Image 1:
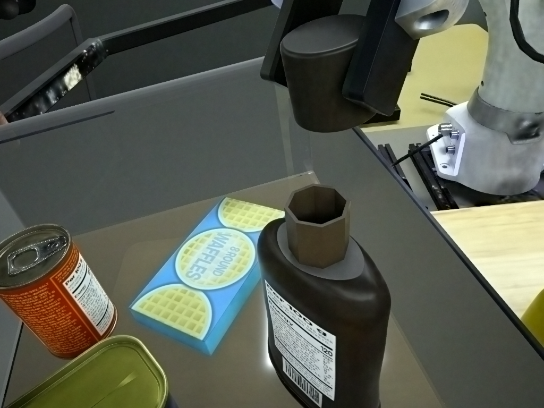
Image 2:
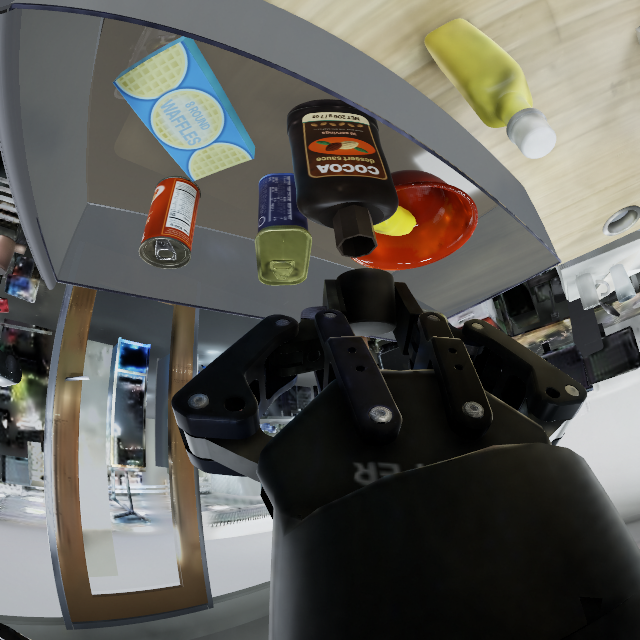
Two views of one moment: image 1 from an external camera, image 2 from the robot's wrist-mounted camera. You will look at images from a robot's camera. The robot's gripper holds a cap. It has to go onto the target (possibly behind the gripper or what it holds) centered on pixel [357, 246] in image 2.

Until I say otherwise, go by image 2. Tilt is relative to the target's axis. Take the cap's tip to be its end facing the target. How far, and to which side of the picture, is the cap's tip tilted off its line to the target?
6.6° to the right
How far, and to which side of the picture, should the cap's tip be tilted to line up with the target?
6.6° to the left
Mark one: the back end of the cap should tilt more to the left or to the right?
right
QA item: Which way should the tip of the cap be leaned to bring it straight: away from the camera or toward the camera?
The tip should be leaned 5.2° away from the camera.
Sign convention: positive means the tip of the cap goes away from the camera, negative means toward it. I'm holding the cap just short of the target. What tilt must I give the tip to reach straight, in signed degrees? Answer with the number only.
5.2
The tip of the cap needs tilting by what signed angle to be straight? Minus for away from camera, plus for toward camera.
-5.2°
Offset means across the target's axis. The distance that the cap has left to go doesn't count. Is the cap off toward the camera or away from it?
toward
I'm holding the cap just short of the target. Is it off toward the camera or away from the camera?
It's off toward the camera.
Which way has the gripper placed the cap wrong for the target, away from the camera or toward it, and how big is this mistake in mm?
Toward the camera, 16.0 mm.
